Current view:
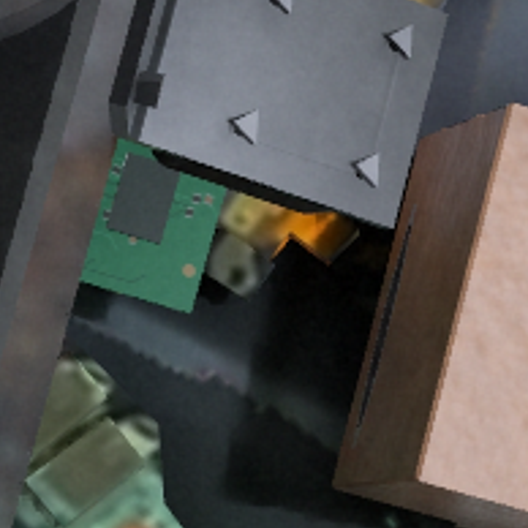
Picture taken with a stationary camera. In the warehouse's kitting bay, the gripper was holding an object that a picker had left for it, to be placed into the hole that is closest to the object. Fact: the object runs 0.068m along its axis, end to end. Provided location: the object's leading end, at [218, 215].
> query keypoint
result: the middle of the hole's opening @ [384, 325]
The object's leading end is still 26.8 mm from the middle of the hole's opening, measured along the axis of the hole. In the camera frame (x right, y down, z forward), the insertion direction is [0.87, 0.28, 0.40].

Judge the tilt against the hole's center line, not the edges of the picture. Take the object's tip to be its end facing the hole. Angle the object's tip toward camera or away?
away
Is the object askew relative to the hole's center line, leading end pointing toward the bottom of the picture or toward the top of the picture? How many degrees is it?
0°
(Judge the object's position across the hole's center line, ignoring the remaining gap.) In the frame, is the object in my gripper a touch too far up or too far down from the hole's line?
up
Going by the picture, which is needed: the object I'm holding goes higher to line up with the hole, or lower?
lower
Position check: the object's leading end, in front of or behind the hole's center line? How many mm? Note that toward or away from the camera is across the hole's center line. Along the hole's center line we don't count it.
behind, 6 mm
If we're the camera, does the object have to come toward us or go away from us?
toward us
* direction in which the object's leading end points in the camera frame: [0.91, 0.29, 0.31]
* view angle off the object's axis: 82°
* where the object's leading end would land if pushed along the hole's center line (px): [389, 267]
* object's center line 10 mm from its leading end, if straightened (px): [152, 195]
